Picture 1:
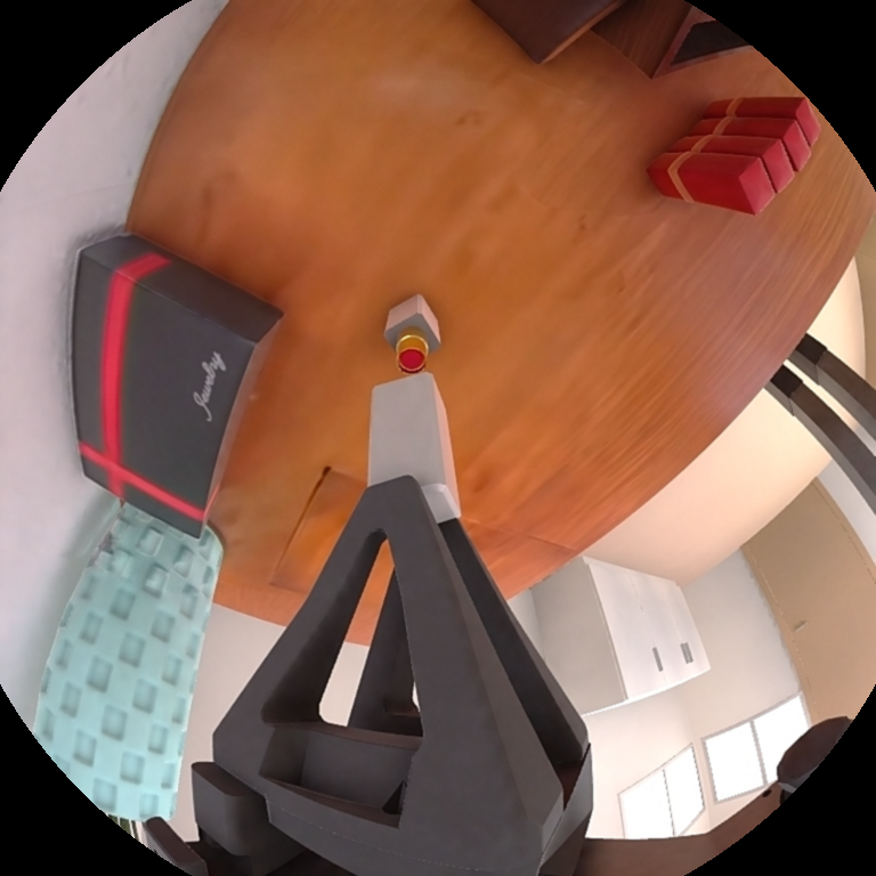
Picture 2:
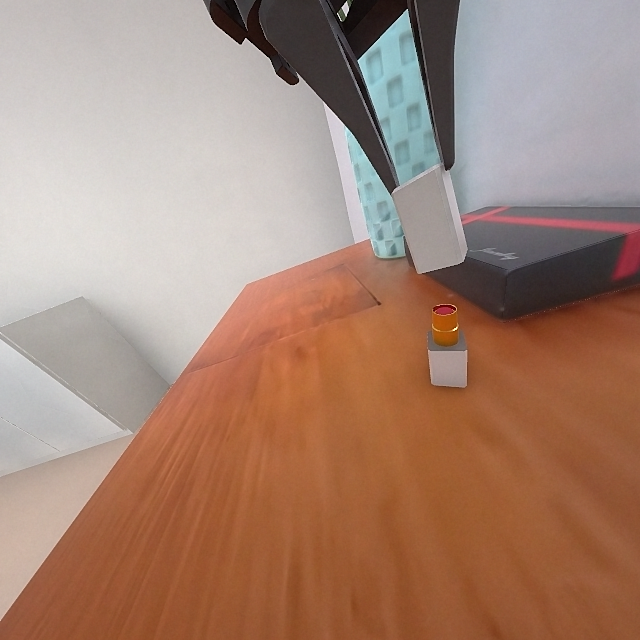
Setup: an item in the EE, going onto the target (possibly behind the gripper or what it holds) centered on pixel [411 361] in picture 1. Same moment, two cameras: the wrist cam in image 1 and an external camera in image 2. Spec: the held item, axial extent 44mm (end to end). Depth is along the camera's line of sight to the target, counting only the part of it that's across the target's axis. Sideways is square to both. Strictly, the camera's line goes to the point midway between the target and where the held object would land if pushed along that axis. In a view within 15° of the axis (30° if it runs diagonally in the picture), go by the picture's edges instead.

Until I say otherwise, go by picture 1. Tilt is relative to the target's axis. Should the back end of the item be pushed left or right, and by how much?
Left, 3°
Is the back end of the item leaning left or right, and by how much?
Right, 3°
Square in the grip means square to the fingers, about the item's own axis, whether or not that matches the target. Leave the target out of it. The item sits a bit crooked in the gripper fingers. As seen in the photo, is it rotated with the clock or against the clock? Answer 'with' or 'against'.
with
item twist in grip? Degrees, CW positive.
+13°
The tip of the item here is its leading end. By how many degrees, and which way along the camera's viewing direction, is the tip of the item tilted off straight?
11° toward the camera
